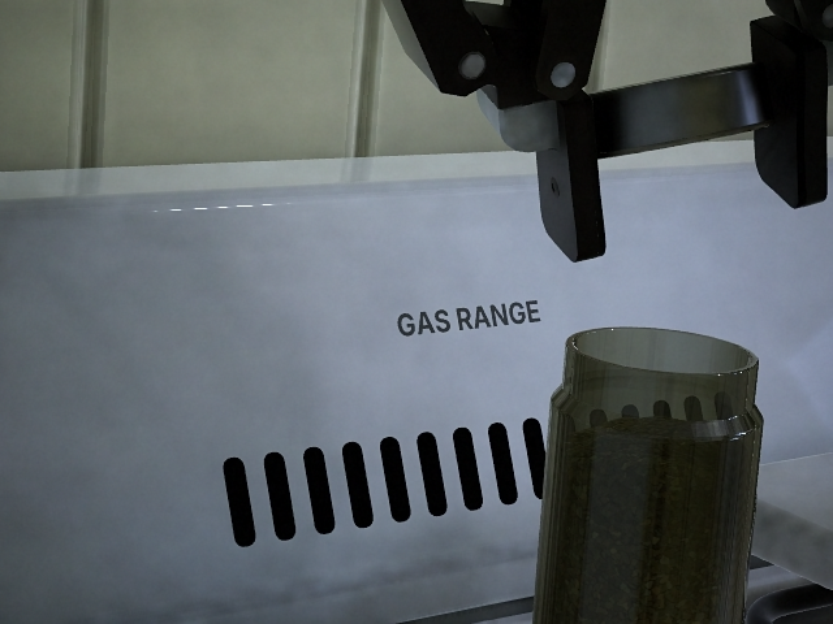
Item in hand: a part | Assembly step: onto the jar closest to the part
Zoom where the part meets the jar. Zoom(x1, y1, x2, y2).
zoom(340, 20, 820, 500)
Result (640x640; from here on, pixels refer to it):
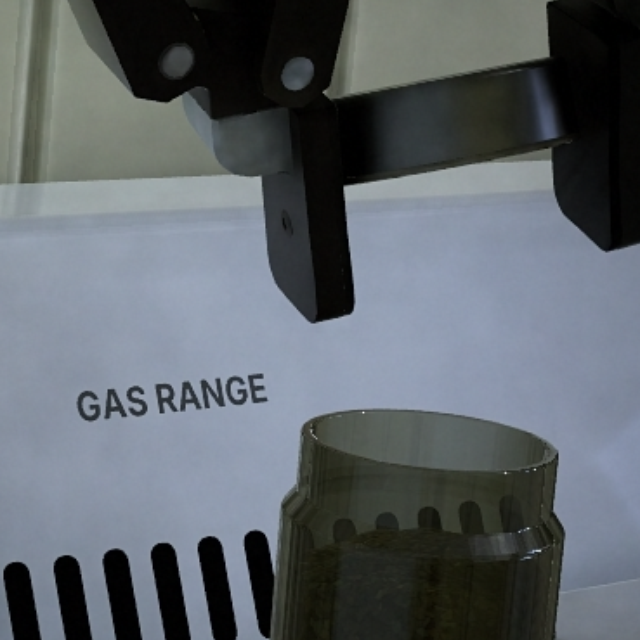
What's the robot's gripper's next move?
Swing the part's rear end 16° right and 6° toward the camera, pivoting on its bottom. Shift the part 2.8 mm right and 18.2 mm toward the camera. Then guide it straight on.
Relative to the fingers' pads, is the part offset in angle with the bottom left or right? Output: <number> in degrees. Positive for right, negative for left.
-2
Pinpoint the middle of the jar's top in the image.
[429, 439]
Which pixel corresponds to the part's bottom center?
[439, 164]
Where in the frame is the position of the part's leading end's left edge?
[298, 190]
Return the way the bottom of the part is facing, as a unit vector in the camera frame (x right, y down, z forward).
[0.19, 0.98, 0.09]
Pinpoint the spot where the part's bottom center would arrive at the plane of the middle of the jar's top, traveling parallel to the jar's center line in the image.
[414, 411]
